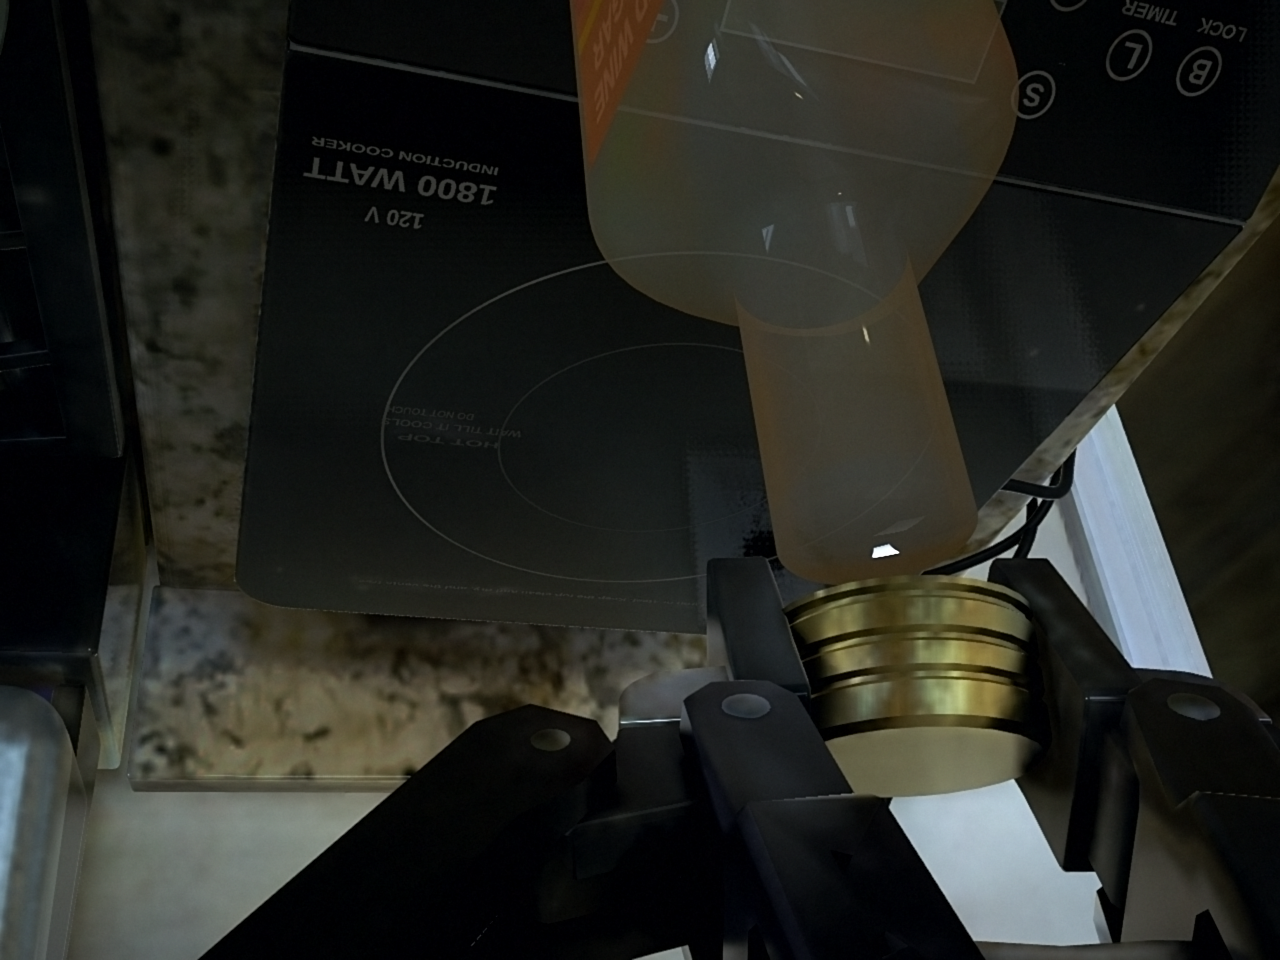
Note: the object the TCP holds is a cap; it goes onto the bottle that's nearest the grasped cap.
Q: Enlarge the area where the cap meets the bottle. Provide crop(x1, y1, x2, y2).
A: crop(600, 310, 1100, 810)
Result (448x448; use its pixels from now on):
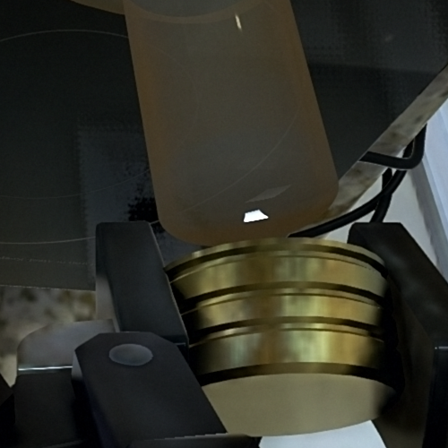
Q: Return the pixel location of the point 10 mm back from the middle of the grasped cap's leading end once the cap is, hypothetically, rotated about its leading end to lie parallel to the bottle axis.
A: (281, 353)
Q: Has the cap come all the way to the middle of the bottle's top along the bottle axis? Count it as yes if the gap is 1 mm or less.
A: No
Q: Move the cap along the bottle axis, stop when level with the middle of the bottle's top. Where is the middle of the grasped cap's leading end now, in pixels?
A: (248, 203)
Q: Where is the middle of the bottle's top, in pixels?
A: (247, 202)
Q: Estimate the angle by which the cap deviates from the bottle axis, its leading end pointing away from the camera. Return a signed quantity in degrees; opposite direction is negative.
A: -5
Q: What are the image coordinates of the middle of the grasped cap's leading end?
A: (266, 283)
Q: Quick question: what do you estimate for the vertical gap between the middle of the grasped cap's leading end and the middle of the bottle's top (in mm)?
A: 12.2
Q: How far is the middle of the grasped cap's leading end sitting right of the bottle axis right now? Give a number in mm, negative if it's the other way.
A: 0.1
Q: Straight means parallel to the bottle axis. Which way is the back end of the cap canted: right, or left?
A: It's canted left.
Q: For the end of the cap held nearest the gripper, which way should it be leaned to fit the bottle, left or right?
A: right
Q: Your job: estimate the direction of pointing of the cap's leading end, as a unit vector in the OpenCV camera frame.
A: [-0.01, -0.88, 0.47]
